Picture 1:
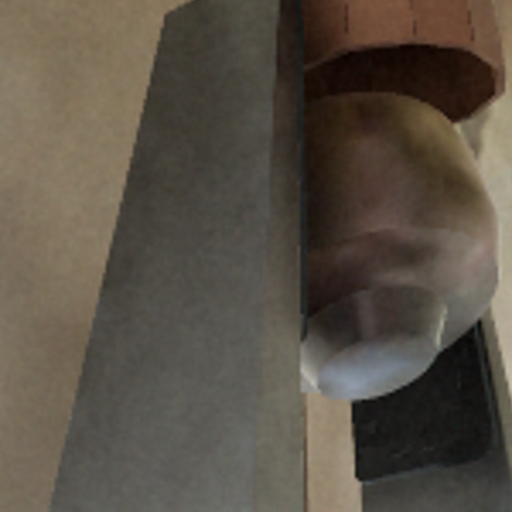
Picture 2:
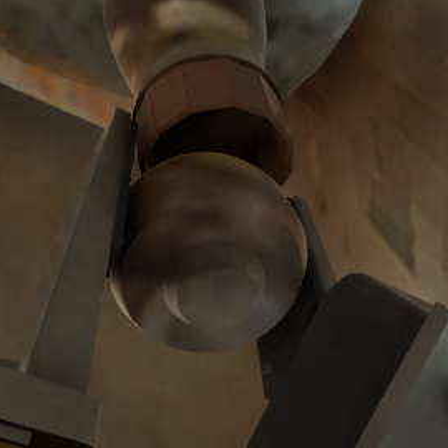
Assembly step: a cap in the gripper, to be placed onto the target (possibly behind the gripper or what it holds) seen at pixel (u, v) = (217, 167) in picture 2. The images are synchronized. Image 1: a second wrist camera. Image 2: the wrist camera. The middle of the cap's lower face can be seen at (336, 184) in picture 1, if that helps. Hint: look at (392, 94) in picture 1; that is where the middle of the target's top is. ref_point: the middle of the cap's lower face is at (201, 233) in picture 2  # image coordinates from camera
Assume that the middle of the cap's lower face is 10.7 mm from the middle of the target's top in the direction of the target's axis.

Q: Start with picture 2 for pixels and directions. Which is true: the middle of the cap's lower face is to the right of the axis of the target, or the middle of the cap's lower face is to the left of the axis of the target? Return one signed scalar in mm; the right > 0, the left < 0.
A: -6.6
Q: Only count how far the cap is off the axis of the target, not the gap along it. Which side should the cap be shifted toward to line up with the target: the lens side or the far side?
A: the lens side
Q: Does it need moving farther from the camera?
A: No.
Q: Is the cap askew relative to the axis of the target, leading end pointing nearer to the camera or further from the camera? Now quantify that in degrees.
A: further, 19 degrees
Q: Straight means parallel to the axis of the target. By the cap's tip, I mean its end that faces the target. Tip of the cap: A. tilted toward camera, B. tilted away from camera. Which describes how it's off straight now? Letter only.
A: B
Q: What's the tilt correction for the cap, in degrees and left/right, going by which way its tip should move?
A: 3° right
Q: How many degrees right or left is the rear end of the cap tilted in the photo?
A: 3° right.
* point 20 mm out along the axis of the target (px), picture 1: (407, 231)
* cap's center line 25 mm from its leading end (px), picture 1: (375, 357)
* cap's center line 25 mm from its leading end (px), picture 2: (216, 294)
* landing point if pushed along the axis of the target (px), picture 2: (196, 202)
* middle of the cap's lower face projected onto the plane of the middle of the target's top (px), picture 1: (333, 117)
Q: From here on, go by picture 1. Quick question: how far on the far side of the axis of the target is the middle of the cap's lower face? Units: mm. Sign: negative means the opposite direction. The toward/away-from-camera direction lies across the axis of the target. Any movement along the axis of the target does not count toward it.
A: 6.7
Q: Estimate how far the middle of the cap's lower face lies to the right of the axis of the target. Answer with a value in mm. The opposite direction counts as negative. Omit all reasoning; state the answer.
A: -9.8
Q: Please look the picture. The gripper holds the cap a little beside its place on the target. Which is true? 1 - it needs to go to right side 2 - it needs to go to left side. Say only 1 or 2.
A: 1
